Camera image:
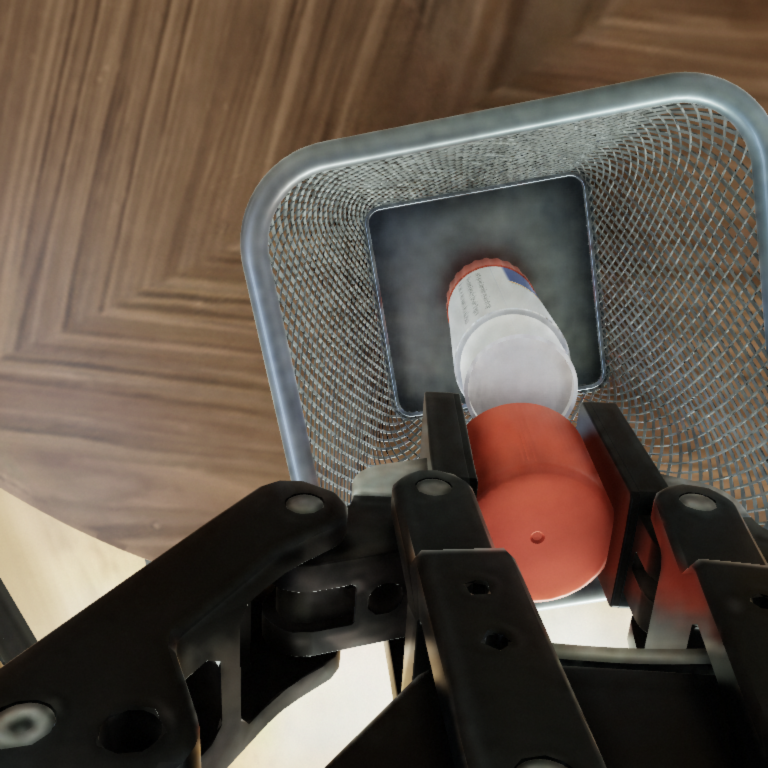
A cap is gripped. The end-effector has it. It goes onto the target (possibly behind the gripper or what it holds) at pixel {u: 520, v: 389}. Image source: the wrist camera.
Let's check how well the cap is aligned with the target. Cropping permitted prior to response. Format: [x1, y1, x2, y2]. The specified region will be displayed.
[350, 280, 690, 620]
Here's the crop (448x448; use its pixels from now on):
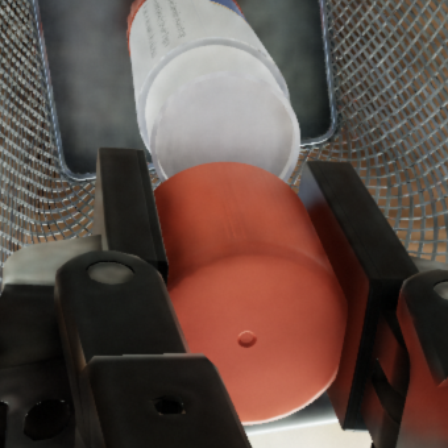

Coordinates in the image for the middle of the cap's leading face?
(220, 245)

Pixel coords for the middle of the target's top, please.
(224, 143)

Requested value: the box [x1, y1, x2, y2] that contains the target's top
[150, 71, 299, 213]

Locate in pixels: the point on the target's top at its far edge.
(245, 211)

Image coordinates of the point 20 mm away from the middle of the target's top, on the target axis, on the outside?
(240, 184)

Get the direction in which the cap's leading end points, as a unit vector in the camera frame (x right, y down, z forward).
[0.01, -0.37, 0.93]

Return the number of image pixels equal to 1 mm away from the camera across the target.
6.2

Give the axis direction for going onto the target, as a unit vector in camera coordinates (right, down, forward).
[0.05, -0.28, 0.96]

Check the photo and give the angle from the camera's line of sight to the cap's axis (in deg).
28

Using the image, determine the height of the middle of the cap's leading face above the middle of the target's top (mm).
13.5

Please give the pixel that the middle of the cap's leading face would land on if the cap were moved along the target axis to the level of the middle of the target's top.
(211, 213)

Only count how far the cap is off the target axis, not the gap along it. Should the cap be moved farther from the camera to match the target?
No

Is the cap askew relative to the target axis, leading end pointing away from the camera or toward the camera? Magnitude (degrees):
6° toward

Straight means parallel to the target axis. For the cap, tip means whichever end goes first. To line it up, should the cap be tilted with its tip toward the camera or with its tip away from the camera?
Tilt it 6° with its tip away from the camera.

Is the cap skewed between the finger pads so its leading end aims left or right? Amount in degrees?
0°

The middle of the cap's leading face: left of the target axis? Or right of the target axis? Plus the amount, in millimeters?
5.2 mm left

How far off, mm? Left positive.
5.2 mm
